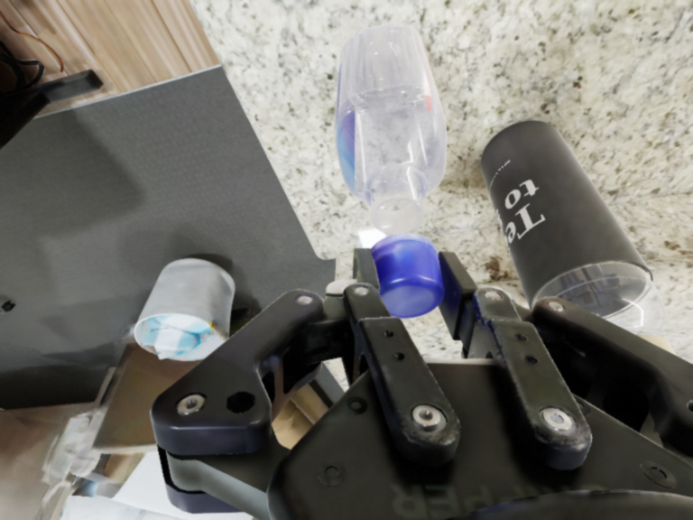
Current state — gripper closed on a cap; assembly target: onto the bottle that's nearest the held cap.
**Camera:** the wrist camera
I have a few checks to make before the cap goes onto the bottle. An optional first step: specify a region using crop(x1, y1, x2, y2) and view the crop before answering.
crop(310, 150, 470, 310)
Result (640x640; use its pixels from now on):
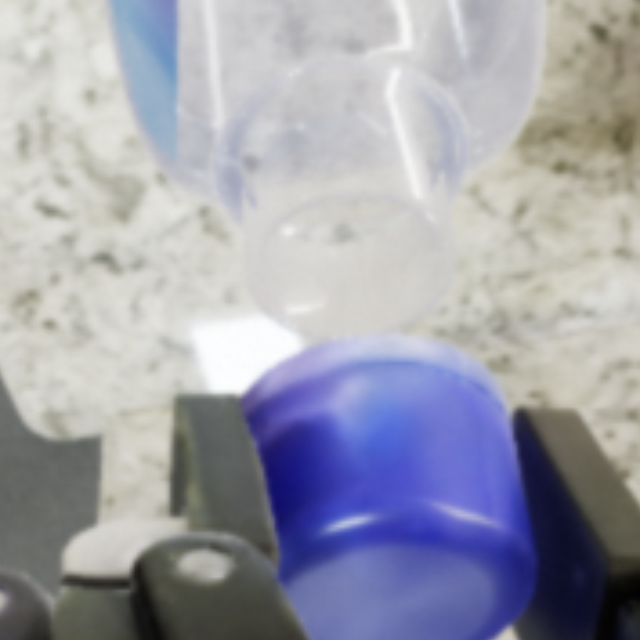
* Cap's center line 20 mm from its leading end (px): (386, 579)
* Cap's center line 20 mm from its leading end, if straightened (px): (381, 577)
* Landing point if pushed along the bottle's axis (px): (350, 277)
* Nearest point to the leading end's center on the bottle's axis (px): (366, 420)
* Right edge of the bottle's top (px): (457, 254)

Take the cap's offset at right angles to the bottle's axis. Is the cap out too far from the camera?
Yes

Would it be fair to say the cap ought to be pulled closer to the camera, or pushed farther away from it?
pulled
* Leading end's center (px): (366, 430)
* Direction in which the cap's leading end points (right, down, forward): [-0.01, -0.76, 0.65]
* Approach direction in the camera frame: [0.02, -0.75, 0.66]
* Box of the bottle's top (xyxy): [245, 184, 456, 341]
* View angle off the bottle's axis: 43 deg
